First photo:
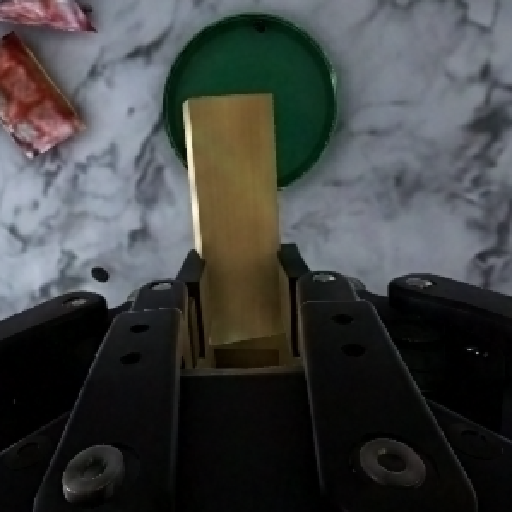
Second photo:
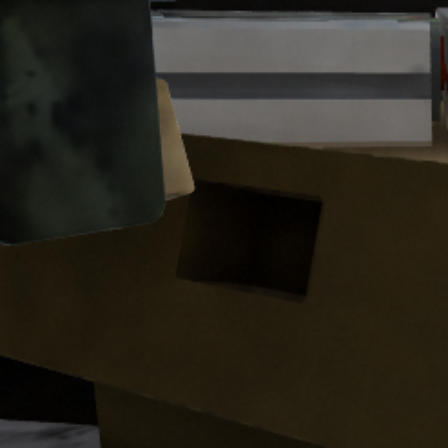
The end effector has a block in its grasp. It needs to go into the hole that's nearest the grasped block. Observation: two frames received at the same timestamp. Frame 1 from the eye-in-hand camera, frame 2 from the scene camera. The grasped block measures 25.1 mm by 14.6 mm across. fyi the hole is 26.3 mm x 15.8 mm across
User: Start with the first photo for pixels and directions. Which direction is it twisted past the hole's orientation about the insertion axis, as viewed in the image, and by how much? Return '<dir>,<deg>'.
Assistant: counterclockwise,20

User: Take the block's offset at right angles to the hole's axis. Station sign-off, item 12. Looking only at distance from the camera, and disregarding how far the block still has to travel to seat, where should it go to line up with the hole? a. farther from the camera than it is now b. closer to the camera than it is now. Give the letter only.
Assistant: a

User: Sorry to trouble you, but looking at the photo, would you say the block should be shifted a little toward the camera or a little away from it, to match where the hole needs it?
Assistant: away

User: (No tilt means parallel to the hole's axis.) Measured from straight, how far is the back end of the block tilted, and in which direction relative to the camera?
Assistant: 14°, away from the camera
